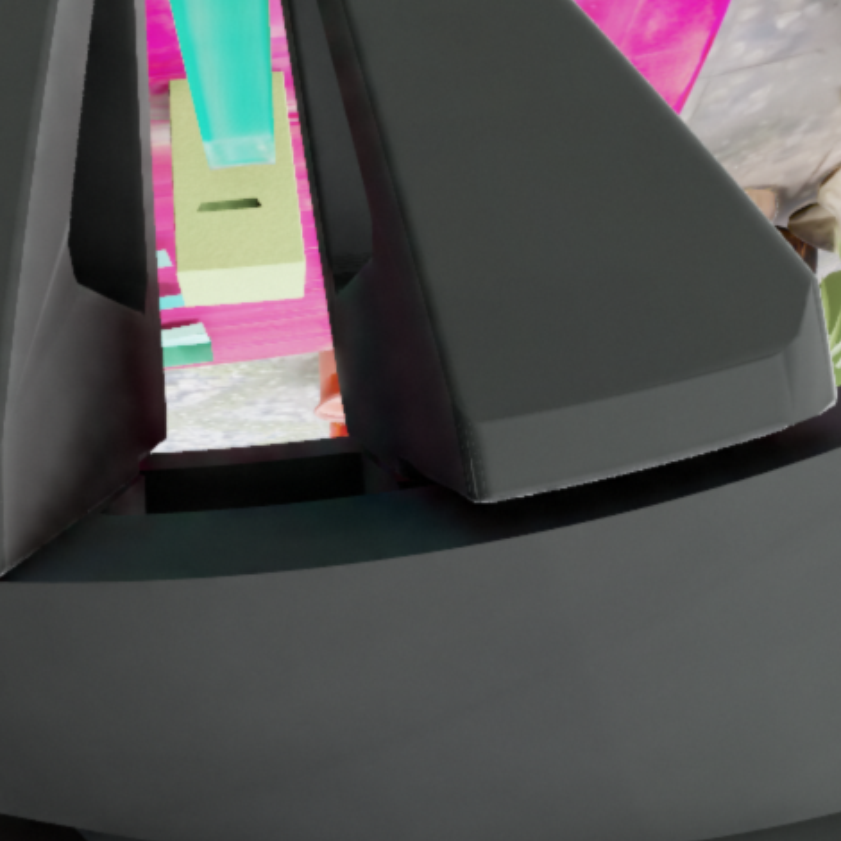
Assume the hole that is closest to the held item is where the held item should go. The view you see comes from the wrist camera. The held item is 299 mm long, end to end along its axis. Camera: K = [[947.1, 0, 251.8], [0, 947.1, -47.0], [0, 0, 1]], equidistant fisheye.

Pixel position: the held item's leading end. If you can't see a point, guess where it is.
[242, 166]
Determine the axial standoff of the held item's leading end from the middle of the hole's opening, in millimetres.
33.2 mm
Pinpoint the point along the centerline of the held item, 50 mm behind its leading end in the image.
[231, 80]
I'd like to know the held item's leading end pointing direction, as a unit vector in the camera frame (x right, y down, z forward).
[0.03, 0.52, 0.85]
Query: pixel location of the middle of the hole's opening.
[229, 204]
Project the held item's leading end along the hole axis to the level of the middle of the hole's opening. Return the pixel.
[247, 224]
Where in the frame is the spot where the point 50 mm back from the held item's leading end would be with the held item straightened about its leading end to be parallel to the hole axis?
[232, 44]
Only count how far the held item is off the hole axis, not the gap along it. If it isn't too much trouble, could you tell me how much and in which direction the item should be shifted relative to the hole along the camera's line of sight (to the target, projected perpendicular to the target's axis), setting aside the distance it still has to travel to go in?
6.1 mm away from the camera
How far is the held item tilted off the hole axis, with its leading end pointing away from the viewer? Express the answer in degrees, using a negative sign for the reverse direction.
8.9
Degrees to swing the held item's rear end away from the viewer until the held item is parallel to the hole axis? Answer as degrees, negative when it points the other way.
8.9
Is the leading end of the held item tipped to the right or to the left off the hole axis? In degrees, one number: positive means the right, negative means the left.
1.0
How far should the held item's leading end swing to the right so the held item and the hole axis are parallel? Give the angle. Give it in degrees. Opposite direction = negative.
-1.0
